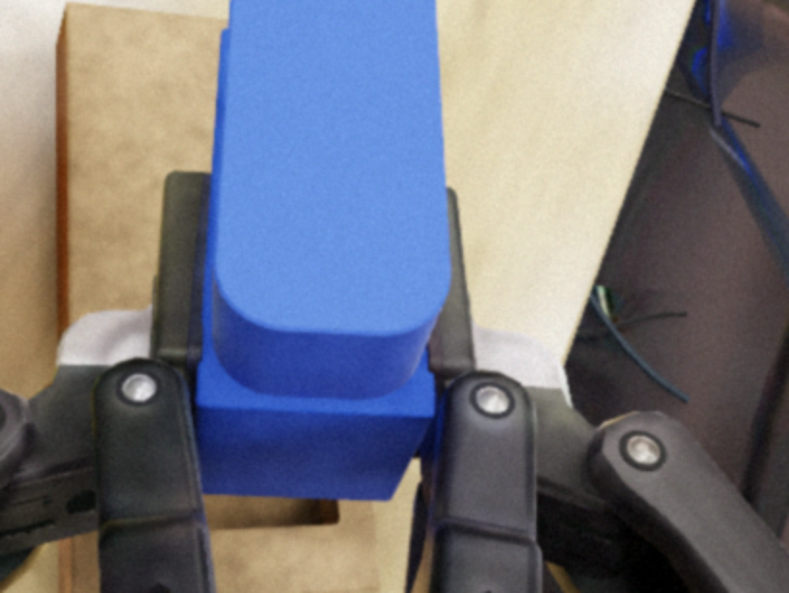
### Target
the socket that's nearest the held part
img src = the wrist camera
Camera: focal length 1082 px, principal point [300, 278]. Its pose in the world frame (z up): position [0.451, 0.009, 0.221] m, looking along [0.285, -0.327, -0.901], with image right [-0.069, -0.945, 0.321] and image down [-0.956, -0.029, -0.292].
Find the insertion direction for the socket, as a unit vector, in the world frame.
[0.00, 0.00, -1.00]
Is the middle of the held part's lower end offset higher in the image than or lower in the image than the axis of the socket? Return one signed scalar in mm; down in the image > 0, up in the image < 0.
-0.3
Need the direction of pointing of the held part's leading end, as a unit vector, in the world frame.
[-0.19, -0.23, -0.95]
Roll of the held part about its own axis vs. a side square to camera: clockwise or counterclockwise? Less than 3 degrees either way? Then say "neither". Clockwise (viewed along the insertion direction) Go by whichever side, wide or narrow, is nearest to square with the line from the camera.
counterclockwise
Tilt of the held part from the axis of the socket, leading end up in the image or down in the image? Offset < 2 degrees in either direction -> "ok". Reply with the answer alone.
down
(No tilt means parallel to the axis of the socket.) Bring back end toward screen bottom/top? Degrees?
Toward screen bottom, 10.2°
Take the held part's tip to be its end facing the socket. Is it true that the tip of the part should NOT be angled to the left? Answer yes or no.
no
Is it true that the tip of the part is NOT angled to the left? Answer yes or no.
yes
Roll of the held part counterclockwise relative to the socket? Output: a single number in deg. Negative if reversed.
-7.3
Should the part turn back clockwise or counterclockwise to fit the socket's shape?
counterclockwise
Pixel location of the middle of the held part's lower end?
[299, 320]
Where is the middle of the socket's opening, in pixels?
[249, 360]
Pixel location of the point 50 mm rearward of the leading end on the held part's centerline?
[327, 155]
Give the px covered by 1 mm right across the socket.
4.9
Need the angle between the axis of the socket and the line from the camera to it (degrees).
20.8 degrees
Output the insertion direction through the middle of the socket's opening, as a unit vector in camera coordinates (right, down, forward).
[-0.32, 0.29, 0.90]
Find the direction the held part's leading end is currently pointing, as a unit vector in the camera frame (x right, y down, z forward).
[-0.08, 0.47, 0.88]
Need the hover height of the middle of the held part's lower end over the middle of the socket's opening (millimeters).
29.8 mm
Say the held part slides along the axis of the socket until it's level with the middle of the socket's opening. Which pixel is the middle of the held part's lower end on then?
[251, 358]
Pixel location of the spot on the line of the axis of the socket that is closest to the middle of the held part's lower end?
[296, 321]
